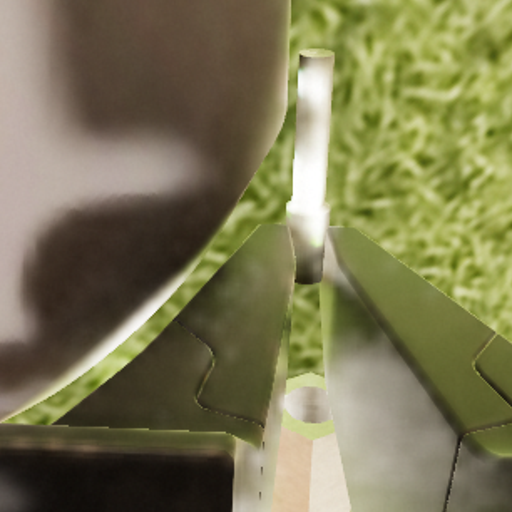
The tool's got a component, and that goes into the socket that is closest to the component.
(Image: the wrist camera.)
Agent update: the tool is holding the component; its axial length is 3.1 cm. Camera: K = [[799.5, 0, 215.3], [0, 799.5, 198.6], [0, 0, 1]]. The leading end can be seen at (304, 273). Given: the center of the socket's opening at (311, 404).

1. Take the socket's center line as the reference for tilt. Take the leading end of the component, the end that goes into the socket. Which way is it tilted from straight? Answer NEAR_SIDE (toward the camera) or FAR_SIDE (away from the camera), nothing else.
NEAR_SIDE
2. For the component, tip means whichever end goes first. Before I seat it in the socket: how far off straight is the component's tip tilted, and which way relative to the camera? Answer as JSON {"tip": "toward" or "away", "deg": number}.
{"tip": "toward", "deg": 2}
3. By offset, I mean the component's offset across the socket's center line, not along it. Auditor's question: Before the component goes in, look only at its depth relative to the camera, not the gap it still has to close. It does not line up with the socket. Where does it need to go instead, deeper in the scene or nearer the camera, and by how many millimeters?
Deeper in the scene, 4.3 mm
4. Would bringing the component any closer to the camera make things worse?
Yes
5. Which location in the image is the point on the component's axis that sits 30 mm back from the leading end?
(316, 61)
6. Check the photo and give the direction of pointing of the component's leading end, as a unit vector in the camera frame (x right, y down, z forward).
[0.00, 0.91, 0.42]
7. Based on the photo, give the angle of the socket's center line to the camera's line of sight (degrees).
49 degrees
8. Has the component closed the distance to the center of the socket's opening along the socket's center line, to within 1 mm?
no
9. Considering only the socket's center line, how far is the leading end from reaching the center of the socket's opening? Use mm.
26.9 mm
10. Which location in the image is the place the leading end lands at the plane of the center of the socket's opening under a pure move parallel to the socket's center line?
(297, 422)
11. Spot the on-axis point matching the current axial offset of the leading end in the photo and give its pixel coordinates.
(320, 258)
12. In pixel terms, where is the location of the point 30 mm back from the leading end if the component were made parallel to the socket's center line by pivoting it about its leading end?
(314, 63)
